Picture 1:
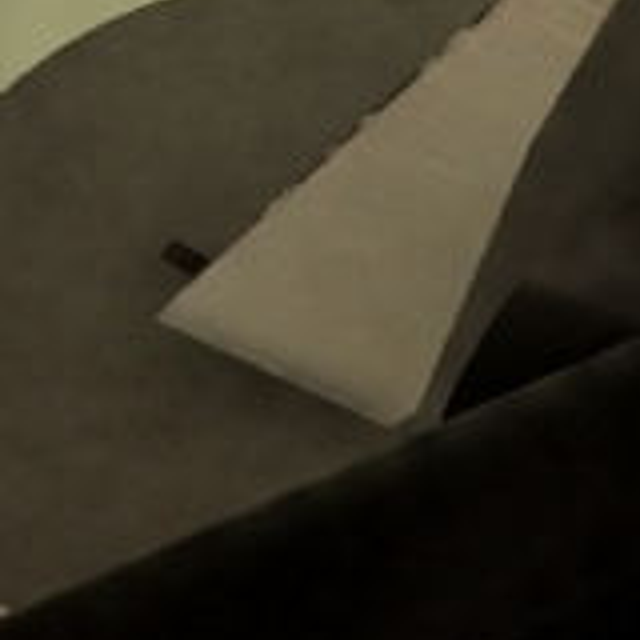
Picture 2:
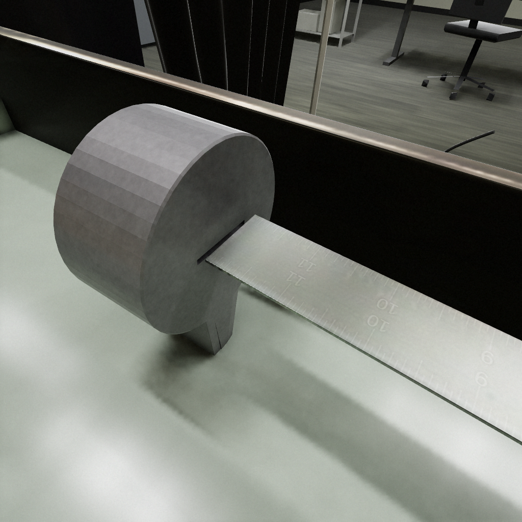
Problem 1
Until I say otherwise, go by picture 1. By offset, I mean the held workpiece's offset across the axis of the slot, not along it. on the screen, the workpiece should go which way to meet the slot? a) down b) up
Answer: b
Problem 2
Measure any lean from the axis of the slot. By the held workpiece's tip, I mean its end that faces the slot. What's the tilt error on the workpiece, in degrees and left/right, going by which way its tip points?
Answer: 3° left
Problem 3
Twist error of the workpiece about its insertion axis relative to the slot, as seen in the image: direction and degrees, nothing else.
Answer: counterclockwise 6°
